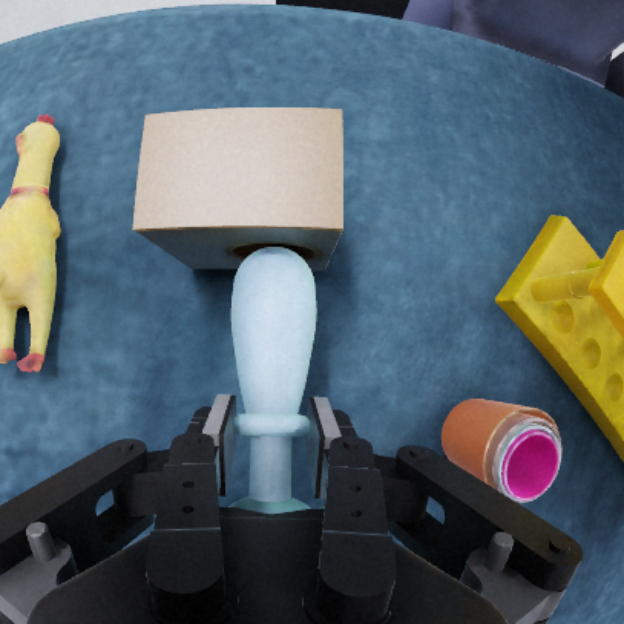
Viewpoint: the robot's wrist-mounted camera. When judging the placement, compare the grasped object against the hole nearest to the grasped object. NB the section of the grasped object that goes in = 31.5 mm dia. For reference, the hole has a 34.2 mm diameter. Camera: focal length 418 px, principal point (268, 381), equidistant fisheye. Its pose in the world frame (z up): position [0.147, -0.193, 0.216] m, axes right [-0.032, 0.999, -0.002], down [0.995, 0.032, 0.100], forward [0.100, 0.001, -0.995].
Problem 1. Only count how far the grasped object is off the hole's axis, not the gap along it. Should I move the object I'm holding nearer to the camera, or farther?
I should move it farther.

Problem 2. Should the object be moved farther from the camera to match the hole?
Yes

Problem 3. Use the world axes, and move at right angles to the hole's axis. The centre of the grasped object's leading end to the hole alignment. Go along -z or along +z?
-z

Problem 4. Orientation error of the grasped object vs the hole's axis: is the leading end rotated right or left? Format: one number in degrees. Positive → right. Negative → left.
-1

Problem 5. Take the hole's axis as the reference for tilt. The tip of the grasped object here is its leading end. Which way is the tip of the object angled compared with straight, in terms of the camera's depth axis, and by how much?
Away from the camera, 12°

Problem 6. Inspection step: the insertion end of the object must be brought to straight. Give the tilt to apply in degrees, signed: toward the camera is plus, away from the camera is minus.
12°

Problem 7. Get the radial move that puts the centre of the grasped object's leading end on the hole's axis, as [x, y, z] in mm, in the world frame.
[0.0, -0.3, -11.8]

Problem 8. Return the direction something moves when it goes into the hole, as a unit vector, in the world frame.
[-1.00, 0.00, 0.00]

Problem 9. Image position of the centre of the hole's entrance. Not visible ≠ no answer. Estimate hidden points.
(273, 252)

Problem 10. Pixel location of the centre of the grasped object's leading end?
(274, 250)

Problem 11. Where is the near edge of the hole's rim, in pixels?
(274, 243)

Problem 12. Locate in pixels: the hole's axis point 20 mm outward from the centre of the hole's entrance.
(272, 300)

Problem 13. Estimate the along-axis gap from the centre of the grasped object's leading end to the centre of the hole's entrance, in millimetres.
1.5

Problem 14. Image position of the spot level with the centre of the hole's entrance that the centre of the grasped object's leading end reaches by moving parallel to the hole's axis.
(275, 246)

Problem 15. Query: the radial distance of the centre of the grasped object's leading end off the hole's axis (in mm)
11.8
